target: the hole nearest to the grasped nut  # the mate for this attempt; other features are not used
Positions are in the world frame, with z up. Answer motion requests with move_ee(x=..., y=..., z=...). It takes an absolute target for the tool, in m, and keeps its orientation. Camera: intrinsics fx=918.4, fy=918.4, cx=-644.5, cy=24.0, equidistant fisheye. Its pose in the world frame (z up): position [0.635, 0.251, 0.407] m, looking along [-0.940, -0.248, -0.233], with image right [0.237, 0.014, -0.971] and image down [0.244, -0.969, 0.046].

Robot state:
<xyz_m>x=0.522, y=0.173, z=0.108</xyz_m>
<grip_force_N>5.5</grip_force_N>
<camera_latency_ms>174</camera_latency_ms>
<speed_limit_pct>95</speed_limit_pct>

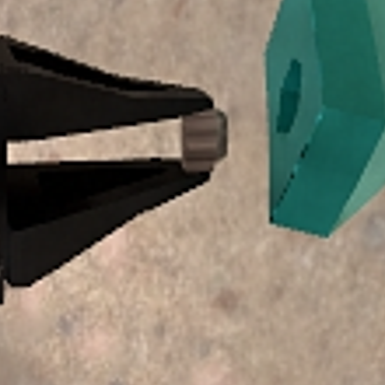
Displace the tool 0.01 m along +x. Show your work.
Now at x=0.522, y=0.173, z=0.108
Move by x=0.010, y=0.000, z=0.000
x: 0.522 + 0.010 = 0.532
y: 0.173 + 0.000 = 0.173
z: 0.108 + 0.000 = 0.108
=> move_ee(x=0.532, y=0.173, z=0.108)
